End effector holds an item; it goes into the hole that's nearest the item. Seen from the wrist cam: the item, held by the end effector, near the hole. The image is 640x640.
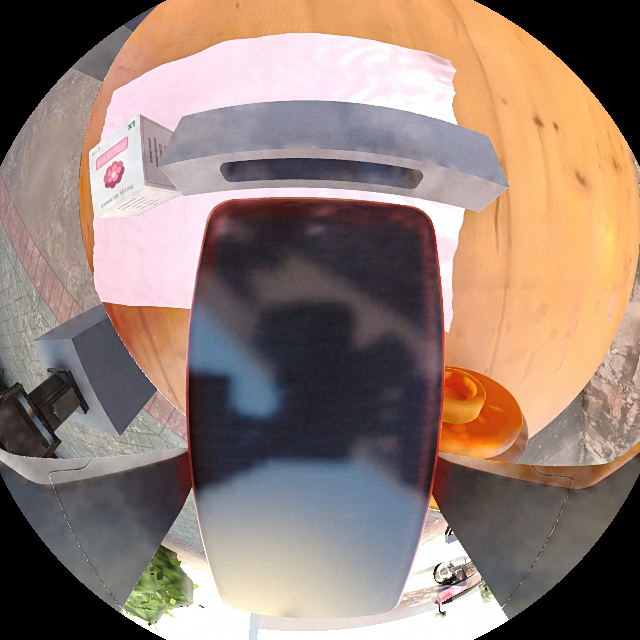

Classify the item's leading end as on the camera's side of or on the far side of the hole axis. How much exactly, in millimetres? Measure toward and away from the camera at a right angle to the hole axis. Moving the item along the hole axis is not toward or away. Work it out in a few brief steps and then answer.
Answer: Leading end at x=322, y=202, hole at x=321, y=169
Gap along the axis ≈ 16.6 mm
Pushed straight in, it lands at x=323, y=167
Its miss has a component of 1.9 px towards the camera
Scale that way ≈ 1.64 px/mm
Offset = 1.9 / 1.64 = 1.2 mm
Answer: 1.2 mm to the camera's side
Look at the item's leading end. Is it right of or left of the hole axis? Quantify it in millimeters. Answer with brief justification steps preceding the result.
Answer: Leading end at x=322, y=202, hole at x=321, y=169
Gap along the axis ≈ 16.6 mm
Pushed straight in, it lands at x=323, y=167
Its miss has a component of 1.9 px right
Scale that way ≈ 2.66 px/mm
Offset = 1.9 / 2.66 = 0.7 mm
Answer: 0.7 mm right
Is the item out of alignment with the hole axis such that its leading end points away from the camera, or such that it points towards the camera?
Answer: Away
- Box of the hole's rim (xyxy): [220, 158, 422, 188]
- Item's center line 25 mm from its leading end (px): x=319, y=268
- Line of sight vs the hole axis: 49 degrees
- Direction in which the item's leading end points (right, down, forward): [0.03, -0.99, 0.16]
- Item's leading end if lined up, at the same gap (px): x=320, y=204
